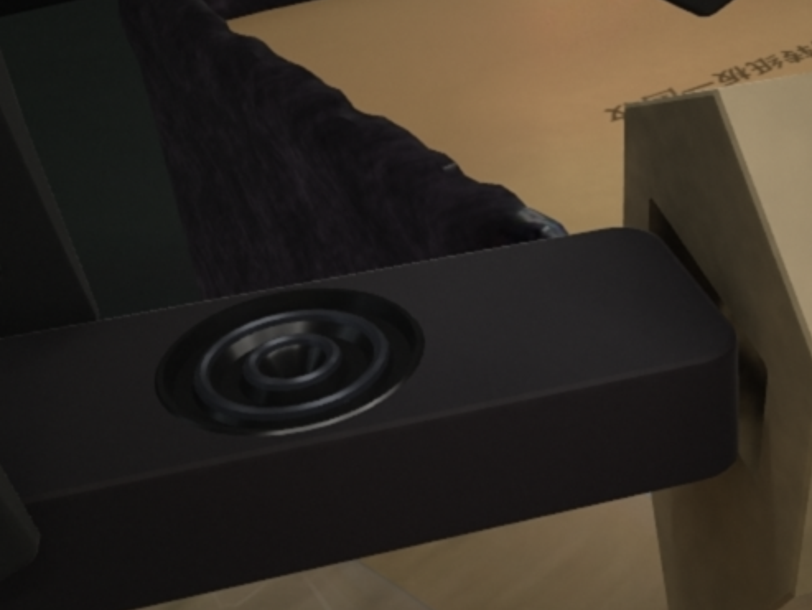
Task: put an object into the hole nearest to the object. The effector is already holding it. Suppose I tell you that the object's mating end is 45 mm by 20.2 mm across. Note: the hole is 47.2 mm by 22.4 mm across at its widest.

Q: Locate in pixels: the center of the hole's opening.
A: (699, 329)

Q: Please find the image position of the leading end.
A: (699, 332)

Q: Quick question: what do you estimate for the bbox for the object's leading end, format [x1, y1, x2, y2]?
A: [658, 225, 750, 452]

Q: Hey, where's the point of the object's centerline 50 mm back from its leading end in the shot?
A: (384, 392)

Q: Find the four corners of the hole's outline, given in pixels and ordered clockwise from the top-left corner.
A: (648, 193), (769, 368), (757, 484), (646, 299)

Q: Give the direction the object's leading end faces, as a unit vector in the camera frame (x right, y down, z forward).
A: [0.97, -0.16, 0.20]

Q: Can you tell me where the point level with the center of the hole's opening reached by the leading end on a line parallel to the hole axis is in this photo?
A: (702, 332)

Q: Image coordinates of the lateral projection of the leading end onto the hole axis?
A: (697, 330)

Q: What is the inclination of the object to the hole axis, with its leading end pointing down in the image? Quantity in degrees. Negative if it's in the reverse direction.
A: +1

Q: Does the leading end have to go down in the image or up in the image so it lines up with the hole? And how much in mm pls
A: Up, 0.5 mm

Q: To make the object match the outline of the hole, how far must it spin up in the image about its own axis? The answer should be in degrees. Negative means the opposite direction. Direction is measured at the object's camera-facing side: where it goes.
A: -8

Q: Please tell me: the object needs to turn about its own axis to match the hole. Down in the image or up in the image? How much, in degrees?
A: Down, 8°

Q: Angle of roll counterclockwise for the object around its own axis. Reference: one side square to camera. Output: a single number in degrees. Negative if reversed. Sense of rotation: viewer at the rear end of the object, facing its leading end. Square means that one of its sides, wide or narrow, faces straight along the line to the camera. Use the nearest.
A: -33
